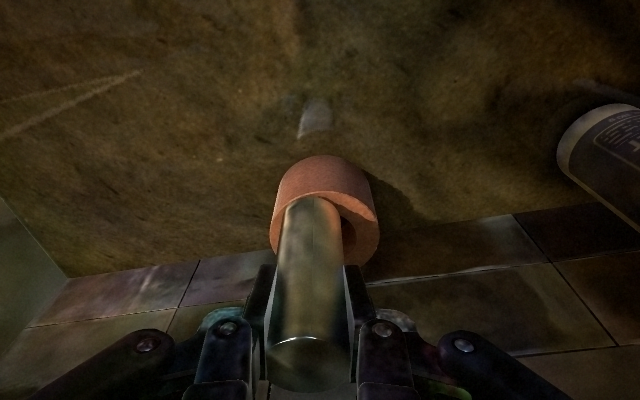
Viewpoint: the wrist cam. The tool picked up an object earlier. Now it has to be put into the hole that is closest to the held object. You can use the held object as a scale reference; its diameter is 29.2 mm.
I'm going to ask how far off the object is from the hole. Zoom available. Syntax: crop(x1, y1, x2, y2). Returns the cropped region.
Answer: crop(140, 90, 450, 400)
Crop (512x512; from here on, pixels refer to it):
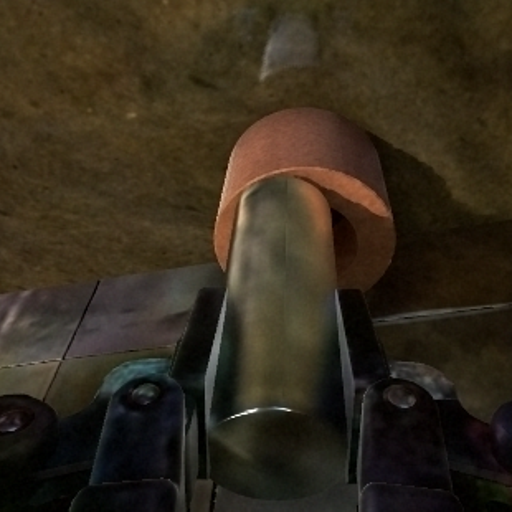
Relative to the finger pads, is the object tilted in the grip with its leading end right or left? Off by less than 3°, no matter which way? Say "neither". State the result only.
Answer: neither
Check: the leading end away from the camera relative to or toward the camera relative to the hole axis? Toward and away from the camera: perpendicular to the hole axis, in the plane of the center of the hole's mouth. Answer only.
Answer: toward
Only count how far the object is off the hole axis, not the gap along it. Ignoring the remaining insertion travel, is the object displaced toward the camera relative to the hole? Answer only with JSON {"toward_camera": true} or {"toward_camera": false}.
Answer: {"toward_camera": true}
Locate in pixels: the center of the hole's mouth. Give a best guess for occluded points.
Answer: (304, 245)
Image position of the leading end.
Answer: (283, 215)
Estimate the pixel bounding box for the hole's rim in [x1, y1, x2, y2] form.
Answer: [251, 202, 357, 285]
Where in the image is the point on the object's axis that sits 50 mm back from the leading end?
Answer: (278, 343)
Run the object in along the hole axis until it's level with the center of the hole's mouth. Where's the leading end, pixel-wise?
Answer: (283, 211)
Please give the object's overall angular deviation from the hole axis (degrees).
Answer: 1°
